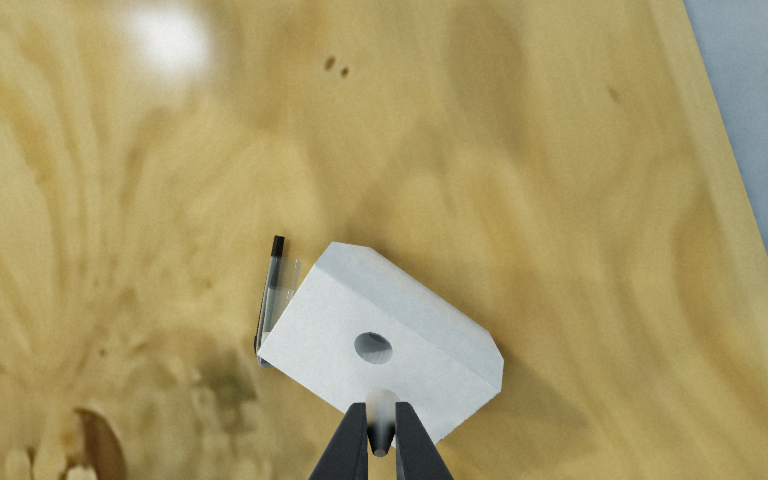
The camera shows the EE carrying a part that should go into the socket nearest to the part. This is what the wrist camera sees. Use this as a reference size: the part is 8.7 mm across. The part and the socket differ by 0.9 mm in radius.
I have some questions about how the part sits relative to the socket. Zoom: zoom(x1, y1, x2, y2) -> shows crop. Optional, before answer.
zoom(260, 270, 470, 480)
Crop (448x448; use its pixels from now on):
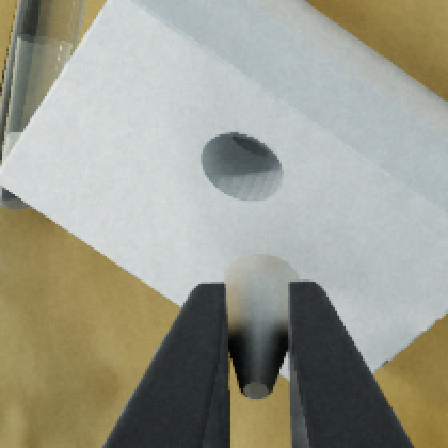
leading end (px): (261, 284)
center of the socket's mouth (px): (241, 167)
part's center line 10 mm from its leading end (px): (257, 355)
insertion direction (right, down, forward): [0.28, -0.46, 0.85]
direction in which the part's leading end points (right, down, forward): [0.03, -0.41, 0.91]
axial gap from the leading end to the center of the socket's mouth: 13.1 mm
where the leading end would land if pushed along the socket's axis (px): (291, 205)
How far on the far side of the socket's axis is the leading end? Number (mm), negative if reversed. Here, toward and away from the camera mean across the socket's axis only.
2.4
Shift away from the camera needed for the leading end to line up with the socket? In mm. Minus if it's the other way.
-2.4
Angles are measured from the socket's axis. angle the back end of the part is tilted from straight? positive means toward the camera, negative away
+8.3°
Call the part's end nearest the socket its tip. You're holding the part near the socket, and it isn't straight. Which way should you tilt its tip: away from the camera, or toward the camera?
toward
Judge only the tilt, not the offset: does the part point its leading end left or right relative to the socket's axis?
left
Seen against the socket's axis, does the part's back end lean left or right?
right
